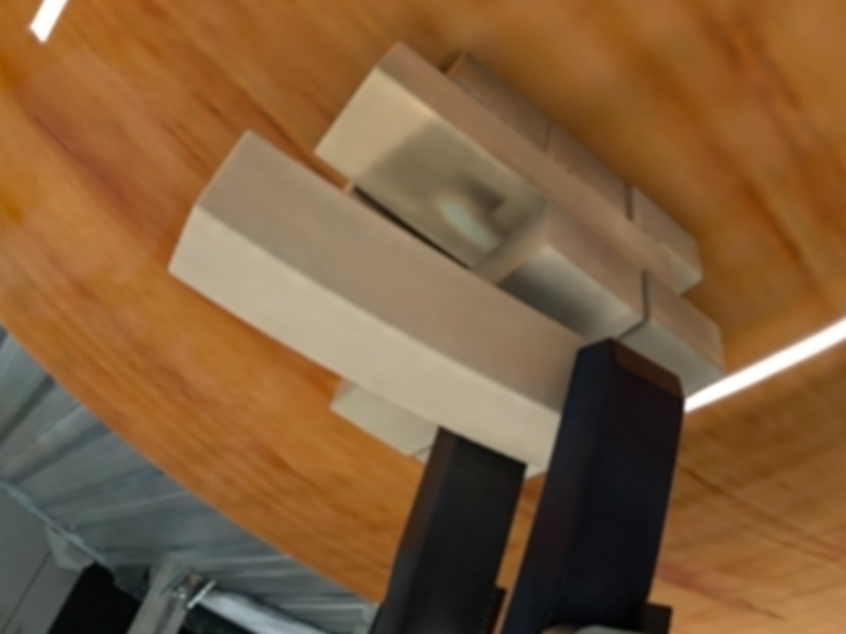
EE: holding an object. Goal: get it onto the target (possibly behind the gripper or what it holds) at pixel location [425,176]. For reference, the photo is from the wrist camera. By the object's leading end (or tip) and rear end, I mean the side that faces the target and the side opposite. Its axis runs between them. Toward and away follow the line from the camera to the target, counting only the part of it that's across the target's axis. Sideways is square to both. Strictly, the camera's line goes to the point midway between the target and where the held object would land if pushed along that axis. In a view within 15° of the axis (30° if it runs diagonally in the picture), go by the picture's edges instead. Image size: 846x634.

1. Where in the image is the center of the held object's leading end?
[433, 298]
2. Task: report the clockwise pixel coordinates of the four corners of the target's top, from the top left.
[374, 63], [549, 198], [470, 270], [310, 153]
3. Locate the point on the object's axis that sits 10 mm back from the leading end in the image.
[414, 351]
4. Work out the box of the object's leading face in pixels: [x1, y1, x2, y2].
[211, 126, 651, 403]
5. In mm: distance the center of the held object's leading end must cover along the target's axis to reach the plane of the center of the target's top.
25 mm
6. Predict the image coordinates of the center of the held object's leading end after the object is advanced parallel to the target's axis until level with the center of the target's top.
[463, 210]
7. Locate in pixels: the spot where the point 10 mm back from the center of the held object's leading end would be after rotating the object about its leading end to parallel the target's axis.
[417, 343]
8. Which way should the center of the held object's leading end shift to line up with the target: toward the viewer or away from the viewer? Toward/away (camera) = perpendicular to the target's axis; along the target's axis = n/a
toward
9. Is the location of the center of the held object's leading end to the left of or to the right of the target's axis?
right
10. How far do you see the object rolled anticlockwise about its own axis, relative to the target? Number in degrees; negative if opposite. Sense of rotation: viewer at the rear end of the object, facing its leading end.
-0.7
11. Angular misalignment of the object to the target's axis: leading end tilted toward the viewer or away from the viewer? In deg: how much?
toward, 15.0°
